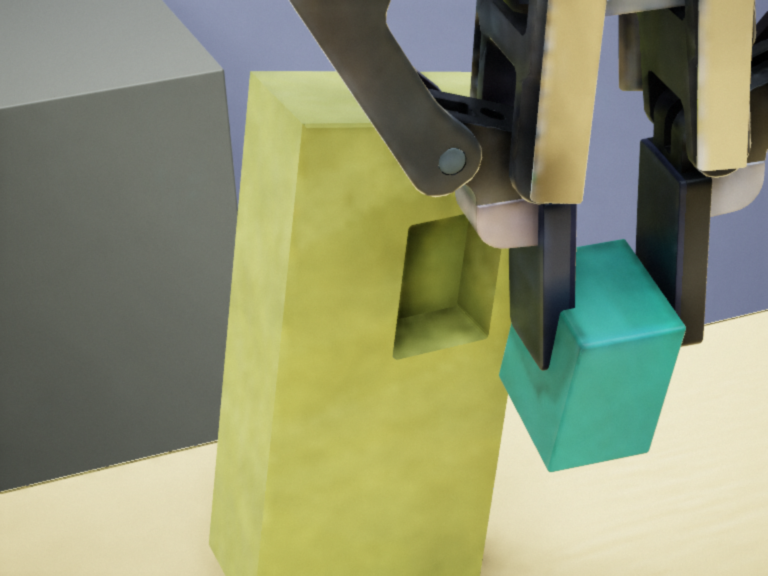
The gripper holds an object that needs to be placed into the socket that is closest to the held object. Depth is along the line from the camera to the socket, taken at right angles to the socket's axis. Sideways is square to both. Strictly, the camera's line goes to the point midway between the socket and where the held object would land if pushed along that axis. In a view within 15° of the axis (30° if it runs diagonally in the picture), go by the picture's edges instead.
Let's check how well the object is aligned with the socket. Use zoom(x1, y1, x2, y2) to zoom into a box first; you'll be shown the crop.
zoom(280, 10, 720, 450)
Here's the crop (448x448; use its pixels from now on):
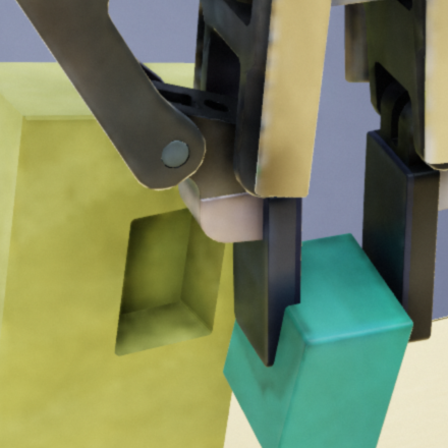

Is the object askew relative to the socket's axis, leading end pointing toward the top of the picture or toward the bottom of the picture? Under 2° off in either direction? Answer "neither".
up

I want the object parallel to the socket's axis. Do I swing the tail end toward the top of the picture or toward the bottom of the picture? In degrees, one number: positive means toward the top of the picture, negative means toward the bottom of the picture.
10

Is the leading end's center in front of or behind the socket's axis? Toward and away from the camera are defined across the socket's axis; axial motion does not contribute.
behind

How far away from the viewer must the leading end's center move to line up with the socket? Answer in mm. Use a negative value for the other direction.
-4

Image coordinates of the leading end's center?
(285, 302)

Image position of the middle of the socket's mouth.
(172, 278)

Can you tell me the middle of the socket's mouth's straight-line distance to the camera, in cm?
40.7 cm

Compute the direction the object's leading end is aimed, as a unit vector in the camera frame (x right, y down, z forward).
[-0.27, -0.55, 0.79]

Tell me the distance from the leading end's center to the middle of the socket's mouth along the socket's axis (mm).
30 mm

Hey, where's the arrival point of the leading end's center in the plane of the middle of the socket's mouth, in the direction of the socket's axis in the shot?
(226, 247)
